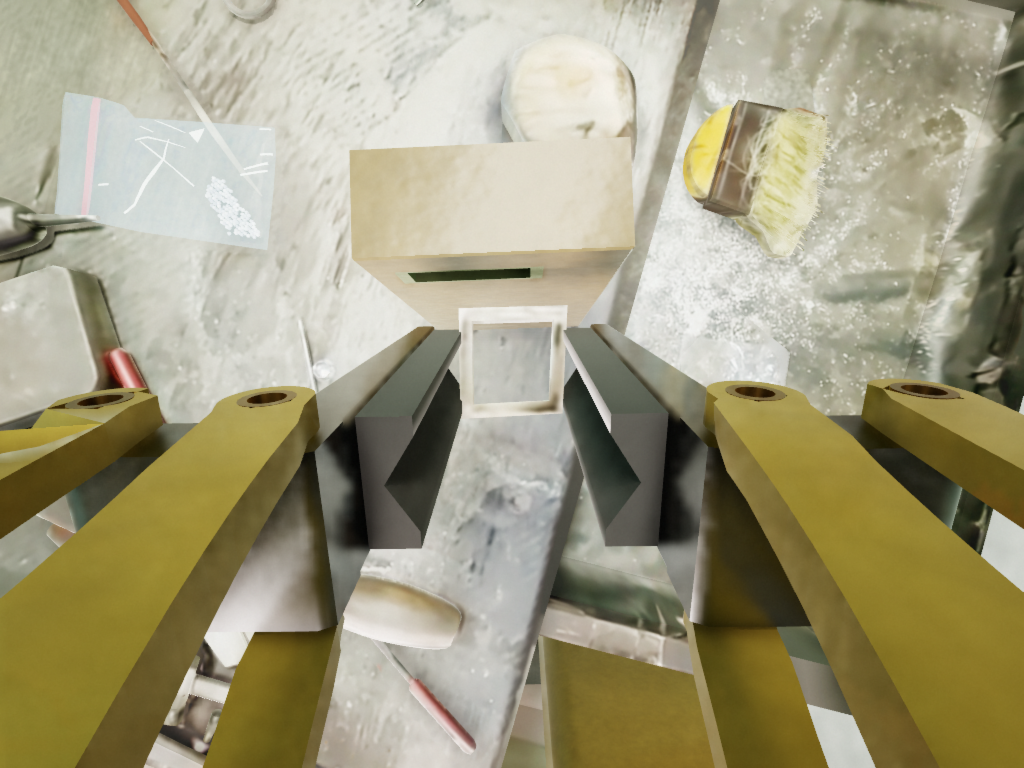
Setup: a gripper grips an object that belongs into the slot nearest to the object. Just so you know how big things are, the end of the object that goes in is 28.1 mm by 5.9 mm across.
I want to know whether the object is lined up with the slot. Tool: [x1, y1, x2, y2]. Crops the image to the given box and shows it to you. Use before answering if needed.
[300, 130, 720, 550]
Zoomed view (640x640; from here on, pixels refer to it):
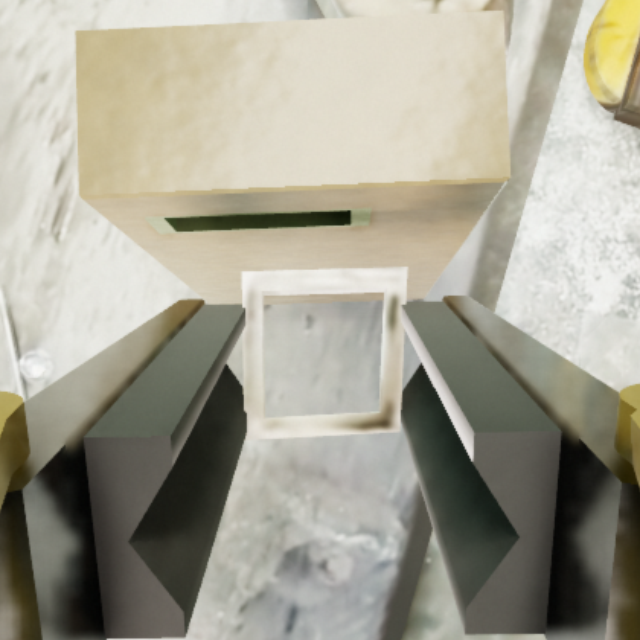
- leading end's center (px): (324, 272)
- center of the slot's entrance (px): (260, 221)
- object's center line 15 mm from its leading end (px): (327, 359)
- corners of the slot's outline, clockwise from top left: (163, 218), (351, 210), (351, 225), (176, 232)
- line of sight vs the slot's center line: 75°
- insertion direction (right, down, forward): [-0.03, -1.00, 0.04]
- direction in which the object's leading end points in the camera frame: [-0.03, -1.00, 0.00]
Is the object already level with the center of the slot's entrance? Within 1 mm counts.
no
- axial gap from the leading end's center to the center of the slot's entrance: 10 mm
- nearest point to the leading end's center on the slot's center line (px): (262, 277)
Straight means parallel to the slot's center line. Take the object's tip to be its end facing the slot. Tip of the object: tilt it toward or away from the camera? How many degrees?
Away, 2°
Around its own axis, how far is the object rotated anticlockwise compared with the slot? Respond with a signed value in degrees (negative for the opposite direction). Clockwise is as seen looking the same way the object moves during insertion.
-2
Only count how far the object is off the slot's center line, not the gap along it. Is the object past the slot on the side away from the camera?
No
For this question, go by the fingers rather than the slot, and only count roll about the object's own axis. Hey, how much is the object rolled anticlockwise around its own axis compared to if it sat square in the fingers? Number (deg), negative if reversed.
-1
